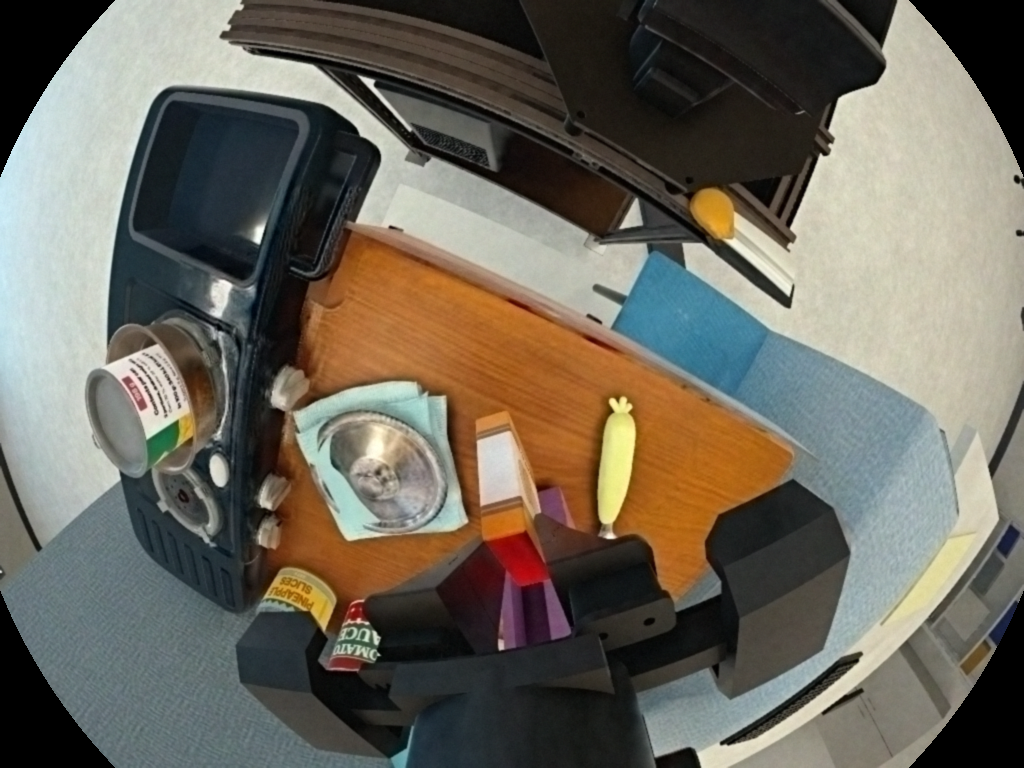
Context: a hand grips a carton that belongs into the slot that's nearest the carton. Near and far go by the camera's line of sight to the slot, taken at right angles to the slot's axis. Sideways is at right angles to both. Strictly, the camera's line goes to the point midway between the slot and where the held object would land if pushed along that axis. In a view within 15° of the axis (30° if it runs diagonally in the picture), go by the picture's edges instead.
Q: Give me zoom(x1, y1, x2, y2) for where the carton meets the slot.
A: zoom(400, 400, 720, 720)
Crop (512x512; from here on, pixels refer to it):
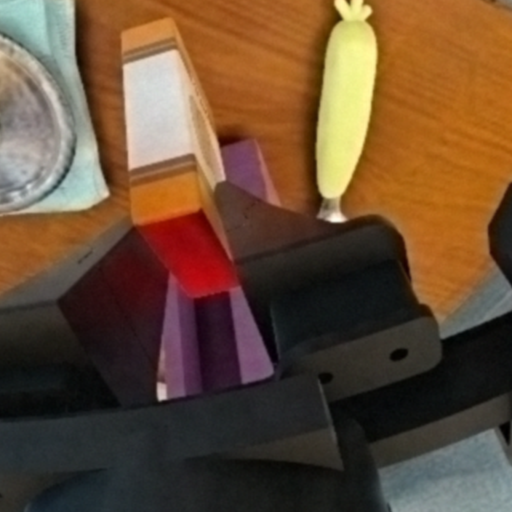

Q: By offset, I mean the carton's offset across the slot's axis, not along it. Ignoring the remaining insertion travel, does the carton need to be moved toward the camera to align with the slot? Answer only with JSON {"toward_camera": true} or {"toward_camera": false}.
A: {"toward_camera": true}

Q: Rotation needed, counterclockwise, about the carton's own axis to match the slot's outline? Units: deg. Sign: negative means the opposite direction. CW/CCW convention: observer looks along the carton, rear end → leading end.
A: -1

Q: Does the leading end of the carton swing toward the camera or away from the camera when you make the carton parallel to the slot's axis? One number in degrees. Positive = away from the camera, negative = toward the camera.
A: -4

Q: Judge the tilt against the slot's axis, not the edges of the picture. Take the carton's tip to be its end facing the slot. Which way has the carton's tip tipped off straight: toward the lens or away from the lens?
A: Away from the lens, by 4°.

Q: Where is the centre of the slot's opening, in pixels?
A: (205, 314)

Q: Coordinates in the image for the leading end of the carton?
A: (202, 197)

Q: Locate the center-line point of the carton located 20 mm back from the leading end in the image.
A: (184, 163)

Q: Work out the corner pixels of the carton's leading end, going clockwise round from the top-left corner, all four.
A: (167, 123), (212, 110), (247, 286), (190, 300)

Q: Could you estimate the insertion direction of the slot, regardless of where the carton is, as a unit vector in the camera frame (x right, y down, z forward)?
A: [0.32, 0.80, 0.51]

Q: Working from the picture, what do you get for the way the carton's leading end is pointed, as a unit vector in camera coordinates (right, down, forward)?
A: [0.30, 0.77, 0.57]

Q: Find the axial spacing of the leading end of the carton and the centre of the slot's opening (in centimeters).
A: 3.22

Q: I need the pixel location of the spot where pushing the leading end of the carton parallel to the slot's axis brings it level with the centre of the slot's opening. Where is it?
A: (228, 245)
